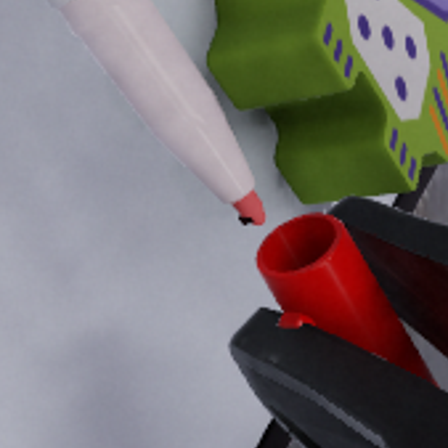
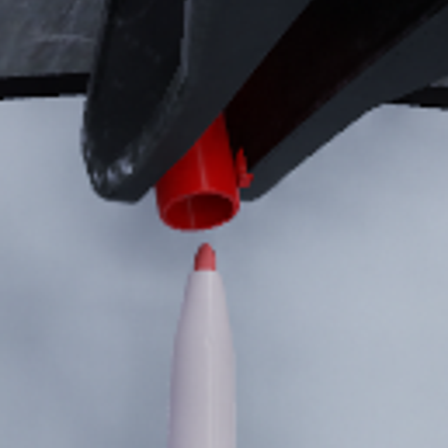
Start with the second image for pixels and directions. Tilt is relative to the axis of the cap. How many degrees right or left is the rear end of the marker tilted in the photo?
11° left.
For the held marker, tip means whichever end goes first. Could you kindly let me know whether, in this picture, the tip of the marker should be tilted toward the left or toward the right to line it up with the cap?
The tip should be tilted toward the left.
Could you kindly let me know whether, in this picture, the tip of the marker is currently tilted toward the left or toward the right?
The tip is tilted toward the right.
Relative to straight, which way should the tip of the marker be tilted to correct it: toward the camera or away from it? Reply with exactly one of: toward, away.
away
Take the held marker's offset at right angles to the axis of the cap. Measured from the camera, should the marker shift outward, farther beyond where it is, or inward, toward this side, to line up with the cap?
Inward
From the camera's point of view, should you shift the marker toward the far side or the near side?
The near side
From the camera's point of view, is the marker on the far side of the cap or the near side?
The far side
